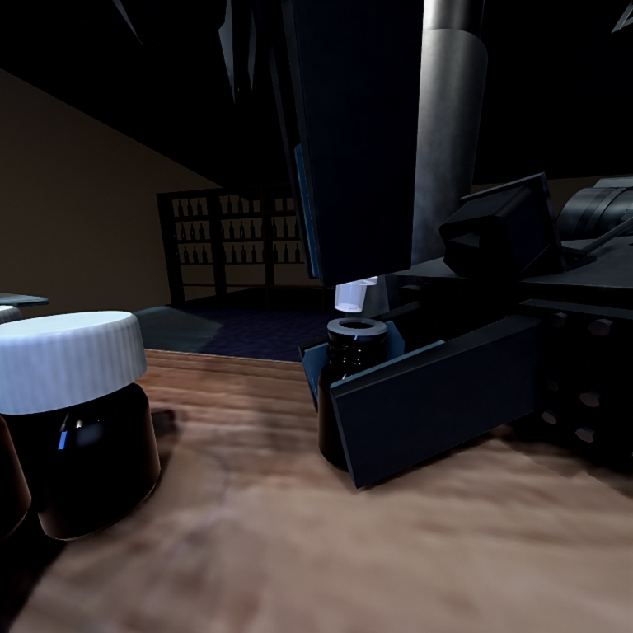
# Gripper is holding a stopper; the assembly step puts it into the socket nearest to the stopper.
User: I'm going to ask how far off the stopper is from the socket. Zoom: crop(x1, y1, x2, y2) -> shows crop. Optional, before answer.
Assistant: crop(290, 250, 390, 350)
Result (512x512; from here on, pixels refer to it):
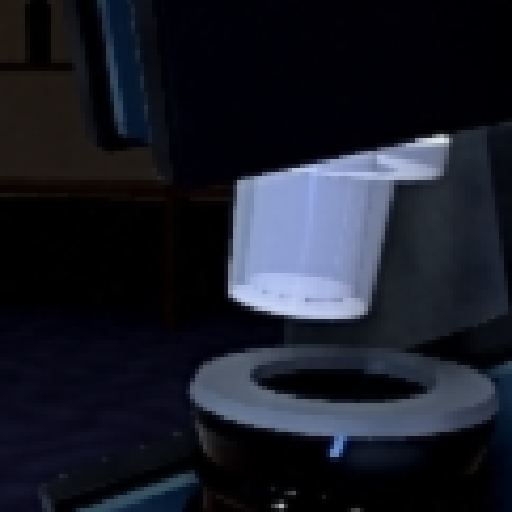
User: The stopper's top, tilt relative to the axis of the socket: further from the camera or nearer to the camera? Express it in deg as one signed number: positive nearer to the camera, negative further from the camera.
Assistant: 3
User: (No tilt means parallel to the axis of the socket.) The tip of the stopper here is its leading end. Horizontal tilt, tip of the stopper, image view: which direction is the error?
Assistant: Left
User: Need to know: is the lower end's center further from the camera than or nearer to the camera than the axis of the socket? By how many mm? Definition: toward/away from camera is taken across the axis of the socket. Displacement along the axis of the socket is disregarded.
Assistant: Further, 9.6 mm
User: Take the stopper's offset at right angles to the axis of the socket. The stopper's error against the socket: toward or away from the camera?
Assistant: Away
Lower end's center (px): (298, 300)
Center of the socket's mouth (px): (342, 378)
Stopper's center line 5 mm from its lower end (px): (307, 231)
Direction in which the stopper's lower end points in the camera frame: [-0.09, 0.96, 0.28]
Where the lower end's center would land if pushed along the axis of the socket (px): (297, 344)
